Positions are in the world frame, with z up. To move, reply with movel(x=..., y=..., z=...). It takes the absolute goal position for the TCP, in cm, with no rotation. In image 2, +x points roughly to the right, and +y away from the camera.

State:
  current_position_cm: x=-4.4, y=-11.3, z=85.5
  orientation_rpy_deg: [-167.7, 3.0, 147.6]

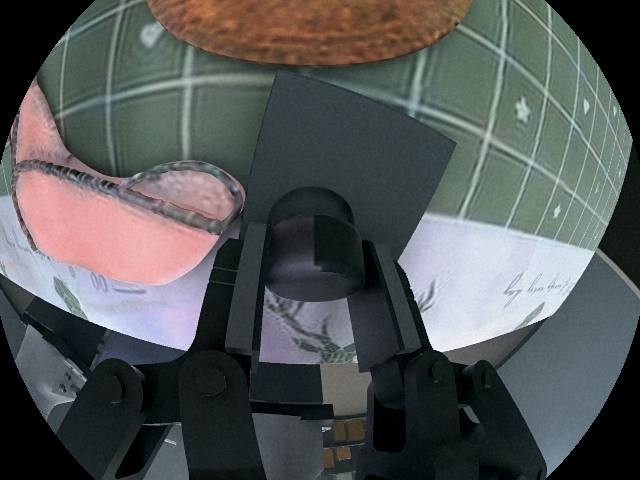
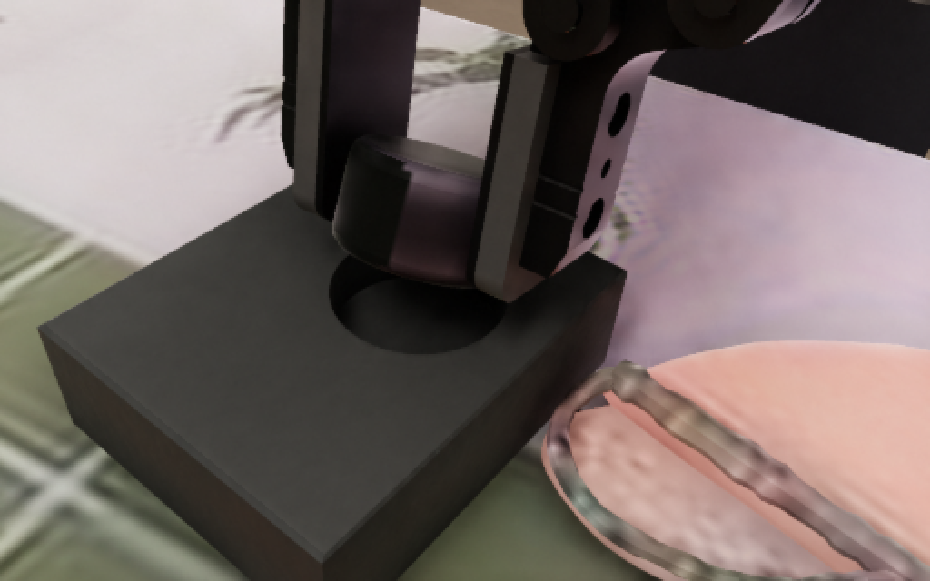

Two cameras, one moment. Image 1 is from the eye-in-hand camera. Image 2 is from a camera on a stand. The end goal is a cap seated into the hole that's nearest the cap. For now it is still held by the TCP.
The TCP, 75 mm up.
movel(x=-4.4, y=-11.3, z=93.0)
